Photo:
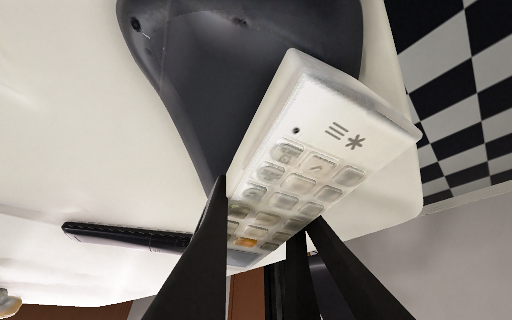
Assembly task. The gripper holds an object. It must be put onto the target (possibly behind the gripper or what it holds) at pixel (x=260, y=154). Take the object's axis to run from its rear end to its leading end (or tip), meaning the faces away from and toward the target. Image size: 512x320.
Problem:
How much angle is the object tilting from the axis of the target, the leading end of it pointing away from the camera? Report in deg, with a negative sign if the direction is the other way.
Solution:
+4

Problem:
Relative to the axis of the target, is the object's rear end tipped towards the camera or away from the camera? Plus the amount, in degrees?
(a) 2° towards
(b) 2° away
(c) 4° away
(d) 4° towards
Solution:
d

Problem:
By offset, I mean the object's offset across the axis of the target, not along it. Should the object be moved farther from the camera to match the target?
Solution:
No
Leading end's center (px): (260, 191)
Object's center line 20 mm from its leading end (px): (261, 225)
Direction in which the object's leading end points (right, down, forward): [-0.02, -0.69, 0.73]
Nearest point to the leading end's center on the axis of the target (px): (260, 163)
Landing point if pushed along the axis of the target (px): (260, 183)
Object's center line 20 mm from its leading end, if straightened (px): (260, 226)
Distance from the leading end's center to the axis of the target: 23.9 mm
